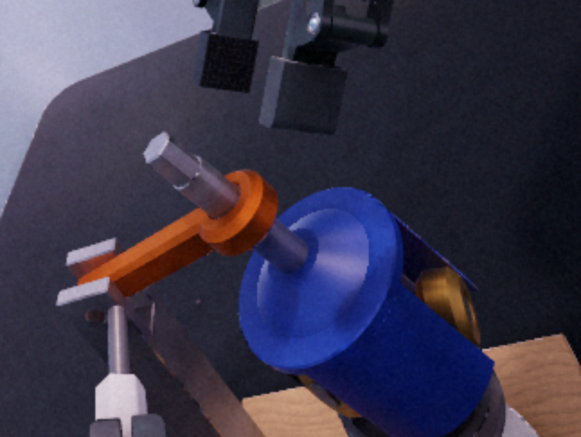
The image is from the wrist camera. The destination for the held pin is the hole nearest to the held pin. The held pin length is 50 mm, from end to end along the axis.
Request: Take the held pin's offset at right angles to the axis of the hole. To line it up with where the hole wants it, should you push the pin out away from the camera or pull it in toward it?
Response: Push out

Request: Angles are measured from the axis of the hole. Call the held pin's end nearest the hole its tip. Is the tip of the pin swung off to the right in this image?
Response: No.

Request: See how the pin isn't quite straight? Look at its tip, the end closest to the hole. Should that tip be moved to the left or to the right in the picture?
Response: Right

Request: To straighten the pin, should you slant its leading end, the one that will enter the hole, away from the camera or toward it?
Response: toward

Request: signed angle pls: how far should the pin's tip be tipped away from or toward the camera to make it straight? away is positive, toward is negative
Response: -8°

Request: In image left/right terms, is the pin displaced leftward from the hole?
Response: No
